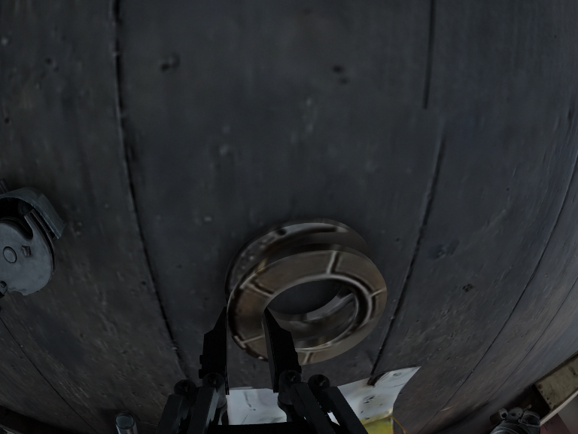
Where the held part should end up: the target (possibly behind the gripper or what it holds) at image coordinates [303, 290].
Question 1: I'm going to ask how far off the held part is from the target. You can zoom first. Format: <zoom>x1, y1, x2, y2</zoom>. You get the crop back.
<zoom>140, 130, 410, 400</zoom>
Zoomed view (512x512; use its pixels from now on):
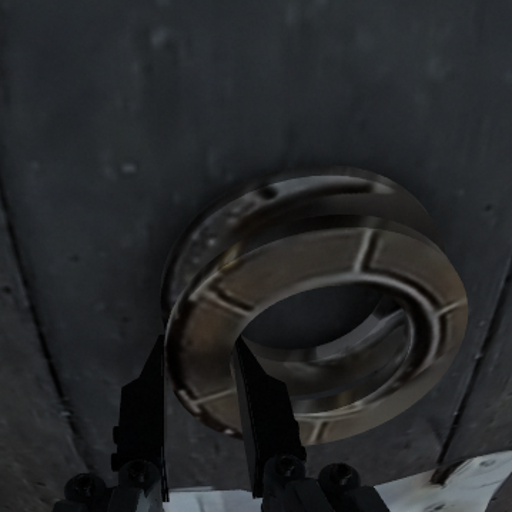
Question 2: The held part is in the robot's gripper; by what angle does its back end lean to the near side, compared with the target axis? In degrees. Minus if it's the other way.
1
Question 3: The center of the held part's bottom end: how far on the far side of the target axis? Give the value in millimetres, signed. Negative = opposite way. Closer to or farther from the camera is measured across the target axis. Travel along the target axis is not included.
5.7
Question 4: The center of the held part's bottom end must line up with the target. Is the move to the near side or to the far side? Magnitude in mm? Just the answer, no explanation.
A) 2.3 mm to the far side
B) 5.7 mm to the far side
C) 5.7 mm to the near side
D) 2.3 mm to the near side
C
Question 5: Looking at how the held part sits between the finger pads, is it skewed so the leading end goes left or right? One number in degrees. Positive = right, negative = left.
0
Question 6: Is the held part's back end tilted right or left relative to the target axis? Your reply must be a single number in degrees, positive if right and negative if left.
0
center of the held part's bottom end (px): (318, 342)
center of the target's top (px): (309, 303)
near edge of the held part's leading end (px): (282, 222)
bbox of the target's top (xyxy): [160, 175, 446, 396]
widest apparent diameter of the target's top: 293 px
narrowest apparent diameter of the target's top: 213 px
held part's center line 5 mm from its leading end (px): (321, 352)
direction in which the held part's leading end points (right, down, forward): [-0.16, -0.46, 0.88]
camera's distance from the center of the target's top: 20.2 cm
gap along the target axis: 13.9 mm
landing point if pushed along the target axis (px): (310, 315)
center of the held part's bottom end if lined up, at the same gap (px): (317, 330)
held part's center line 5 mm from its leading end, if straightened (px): (322, 353)
